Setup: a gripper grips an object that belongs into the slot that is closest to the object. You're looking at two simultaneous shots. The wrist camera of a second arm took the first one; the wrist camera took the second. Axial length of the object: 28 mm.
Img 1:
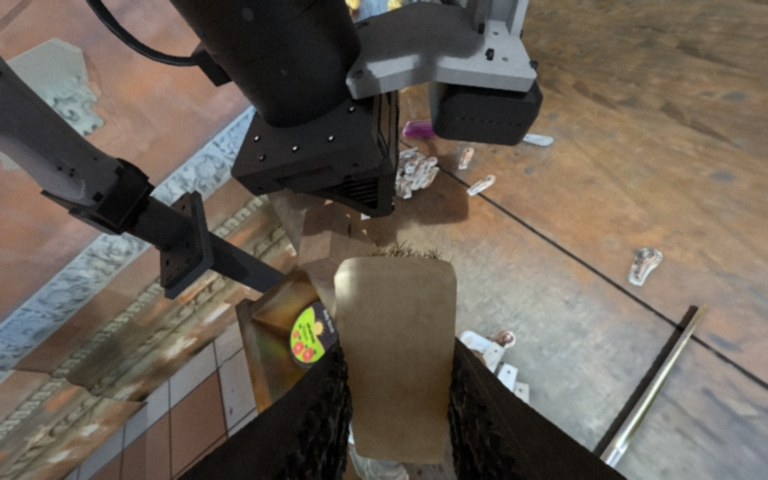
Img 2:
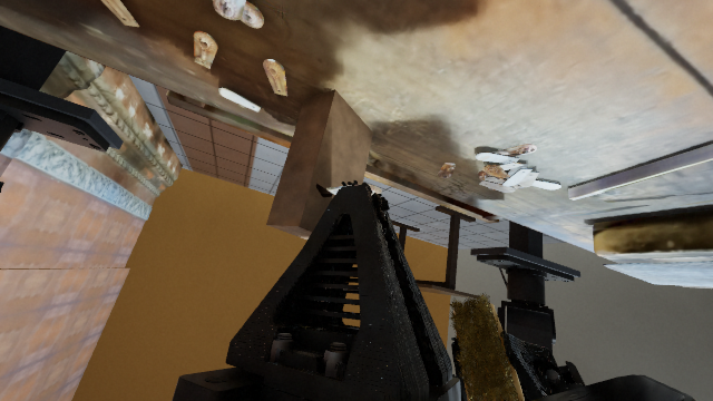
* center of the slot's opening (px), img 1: [349, 230]
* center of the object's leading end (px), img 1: [361, 215]
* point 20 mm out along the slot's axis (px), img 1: [371, 223]
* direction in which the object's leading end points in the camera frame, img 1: [-0.90, 0.23, 0.36]
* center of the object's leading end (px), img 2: [331, 192]
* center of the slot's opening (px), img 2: [324, 192]
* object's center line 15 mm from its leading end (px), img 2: [355, 190]
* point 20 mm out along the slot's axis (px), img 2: [353, 191]
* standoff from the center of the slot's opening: 12.5 mm
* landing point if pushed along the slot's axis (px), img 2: [313, 192]
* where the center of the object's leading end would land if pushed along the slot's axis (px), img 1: [347, 219]

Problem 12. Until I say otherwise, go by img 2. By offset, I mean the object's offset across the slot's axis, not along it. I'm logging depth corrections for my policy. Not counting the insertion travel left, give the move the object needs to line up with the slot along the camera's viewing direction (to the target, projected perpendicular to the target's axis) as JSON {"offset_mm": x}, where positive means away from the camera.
{"offset_mm": 8.6}

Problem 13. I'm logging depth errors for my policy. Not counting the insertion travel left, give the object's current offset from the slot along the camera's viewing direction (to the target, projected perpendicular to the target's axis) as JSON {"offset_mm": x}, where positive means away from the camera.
{"offset_mm": -8.6}

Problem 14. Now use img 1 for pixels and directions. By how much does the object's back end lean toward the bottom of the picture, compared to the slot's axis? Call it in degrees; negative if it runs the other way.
0

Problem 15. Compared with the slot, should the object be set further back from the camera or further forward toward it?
Further forward

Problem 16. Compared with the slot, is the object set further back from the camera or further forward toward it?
Further back
